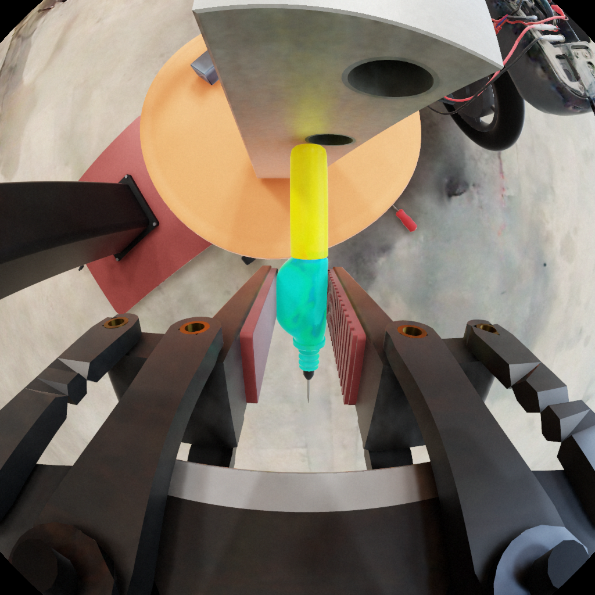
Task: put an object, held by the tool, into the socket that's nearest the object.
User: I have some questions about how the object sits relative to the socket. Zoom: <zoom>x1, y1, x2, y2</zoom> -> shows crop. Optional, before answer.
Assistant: <zoom>200, 80, 390, 270</zoom>
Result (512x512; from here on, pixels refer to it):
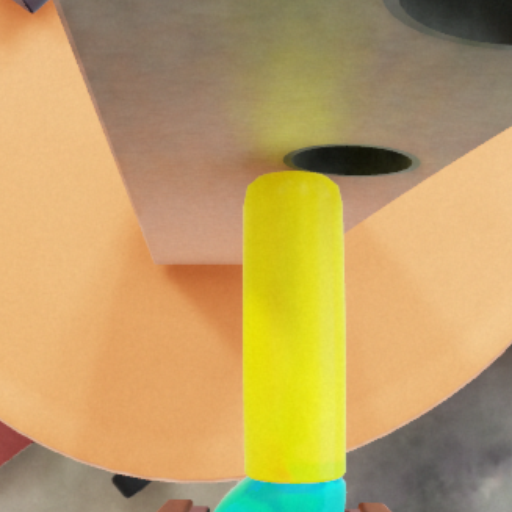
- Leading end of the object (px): (292, 174)
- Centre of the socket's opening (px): (351, 161)
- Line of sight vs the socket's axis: 75°
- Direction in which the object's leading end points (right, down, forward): [-0.01, -0.94, -0.33]
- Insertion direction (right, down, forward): [0.01, -0.95, -0.32]
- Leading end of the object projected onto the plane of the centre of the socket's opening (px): (292, 160)
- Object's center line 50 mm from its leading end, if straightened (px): (289, 479)

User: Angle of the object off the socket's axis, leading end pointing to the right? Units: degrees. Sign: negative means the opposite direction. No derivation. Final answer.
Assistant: -1

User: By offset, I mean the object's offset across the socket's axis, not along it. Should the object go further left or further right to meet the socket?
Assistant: right

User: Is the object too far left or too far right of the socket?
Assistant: left
